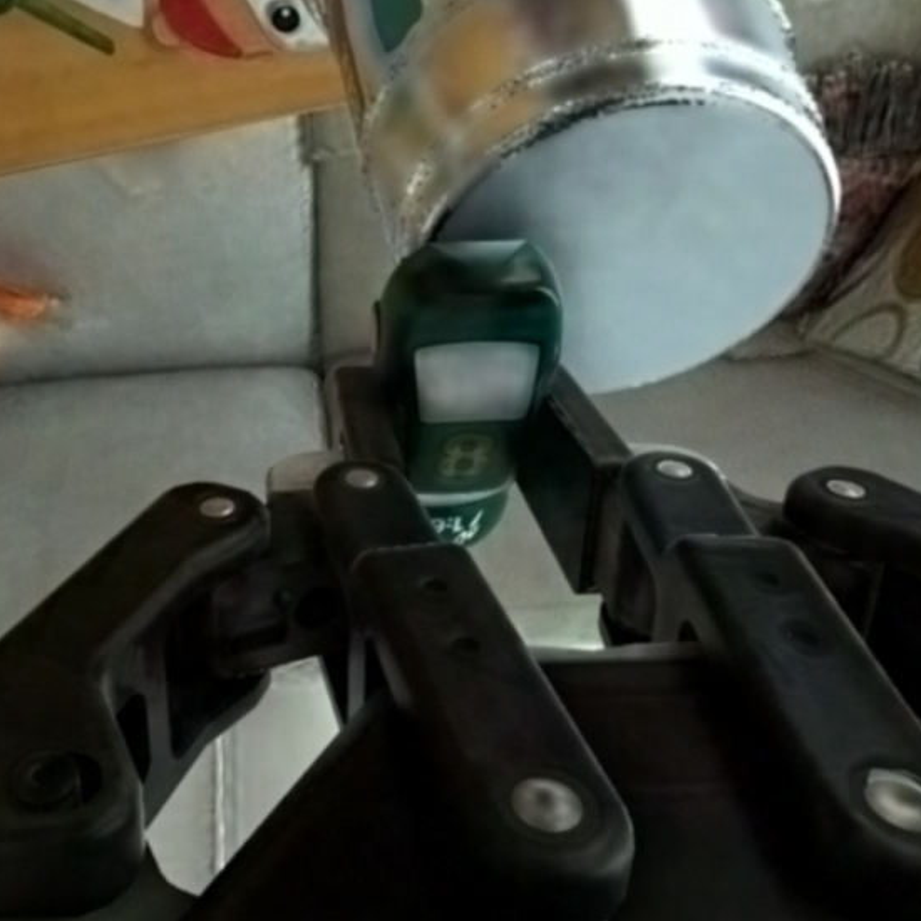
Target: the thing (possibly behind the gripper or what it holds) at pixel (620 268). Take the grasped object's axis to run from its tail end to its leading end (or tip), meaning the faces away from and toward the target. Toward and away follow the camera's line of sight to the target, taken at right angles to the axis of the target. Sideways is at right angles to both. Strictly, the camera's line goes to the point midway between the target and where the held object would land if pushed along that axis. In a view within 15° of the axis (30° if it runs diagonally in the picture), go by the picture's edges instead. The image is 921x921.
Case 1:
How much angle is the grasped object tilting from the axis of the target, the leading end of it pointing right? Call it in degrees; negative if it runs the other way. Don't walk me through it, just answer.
0
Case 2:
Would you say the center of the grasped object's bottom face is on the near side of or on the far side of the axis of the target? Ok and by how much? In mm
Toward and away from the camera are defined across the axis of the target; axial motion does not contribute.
Far side, 12.9 mm
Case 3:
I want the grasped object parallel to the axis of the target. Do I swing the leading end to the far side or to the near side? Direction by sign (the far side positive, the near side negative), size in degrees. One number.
1
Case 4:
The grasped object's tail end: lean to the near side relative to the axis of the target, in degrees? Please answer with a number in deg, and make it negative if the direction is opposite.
-1
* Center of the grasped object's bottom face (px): (439, 390)
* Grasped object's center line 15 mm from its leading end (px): (453, 462)
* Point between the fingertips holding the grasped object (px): (442, 416)
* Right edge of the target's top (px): (845, 206)
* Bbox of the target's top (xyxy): [415, 90, 844, 399]
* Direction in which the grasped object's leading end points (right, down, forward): [-0.03, -0.77, 0.64]
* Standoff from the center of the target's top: 4.3 mm
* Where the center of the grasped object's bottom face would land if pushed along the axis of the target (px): (436, 371)
